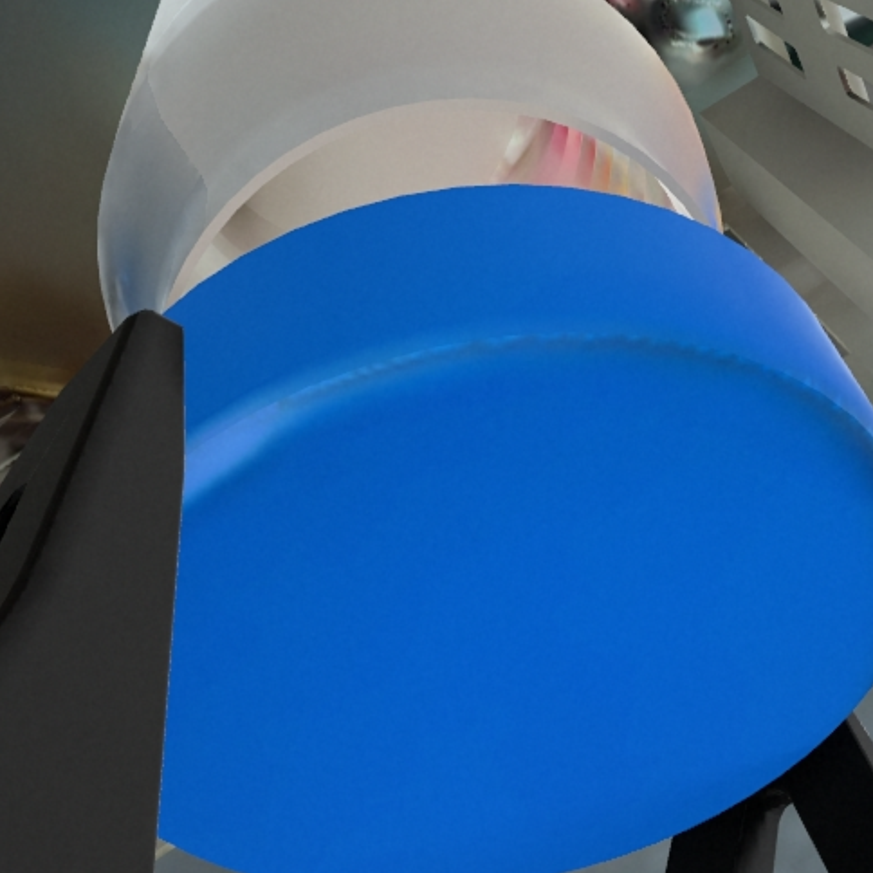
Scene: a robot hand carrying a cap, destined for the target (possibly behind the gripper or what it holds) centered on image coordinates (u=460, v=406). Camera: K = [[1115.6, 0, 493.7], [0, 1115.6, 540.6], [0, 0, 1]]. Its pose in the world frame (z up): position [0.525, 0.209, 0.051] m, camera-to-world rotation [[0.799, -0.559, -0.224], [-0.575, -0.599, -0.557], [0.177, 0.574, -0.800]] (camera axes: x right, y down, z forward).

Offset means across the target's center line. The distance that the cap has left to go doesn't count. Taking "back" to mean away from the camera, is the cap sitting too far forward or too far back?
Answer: too far forward

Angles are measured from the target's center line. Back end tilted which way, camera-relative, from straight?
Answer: Away from the camera.

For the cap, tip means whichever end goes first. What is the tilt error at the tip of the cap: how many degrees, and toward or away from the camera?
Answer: 10° toward the camera

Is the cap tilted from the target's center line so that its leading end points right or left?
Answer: Right

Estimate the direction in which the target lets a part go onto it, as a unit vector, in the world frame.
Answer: [0.00, 0.00, -1.00]

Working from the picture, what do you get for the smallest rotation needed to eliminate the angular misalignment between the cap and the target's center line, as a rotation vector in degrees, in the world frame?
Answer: [-8, 6, 0]

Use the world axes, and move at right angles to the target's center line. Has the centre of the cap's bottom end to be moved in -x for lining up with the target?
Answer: No

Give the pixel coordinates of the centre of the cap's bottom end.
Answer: (474, 543)

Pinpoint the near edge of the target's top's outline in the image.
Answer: (373, 109)

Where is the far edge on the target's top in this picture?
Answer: (523, 622)

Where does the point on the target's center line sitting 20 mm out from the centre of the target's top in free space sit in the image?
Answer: (488, 495)

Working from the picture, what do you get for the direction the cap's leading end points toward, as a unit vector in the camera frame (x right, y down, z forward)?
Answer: [-0.17, -0.71, 0.68]

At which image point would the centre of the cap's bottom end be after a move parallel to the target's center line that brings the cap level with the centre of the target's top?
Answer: (436, 408)

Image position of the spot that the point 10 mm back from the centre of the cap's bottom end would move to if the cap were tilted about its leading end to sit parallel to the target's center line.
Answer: (491, 604)

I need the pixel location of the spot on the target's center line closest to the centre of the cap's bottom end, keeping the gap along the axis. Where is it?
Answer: (503, 541)
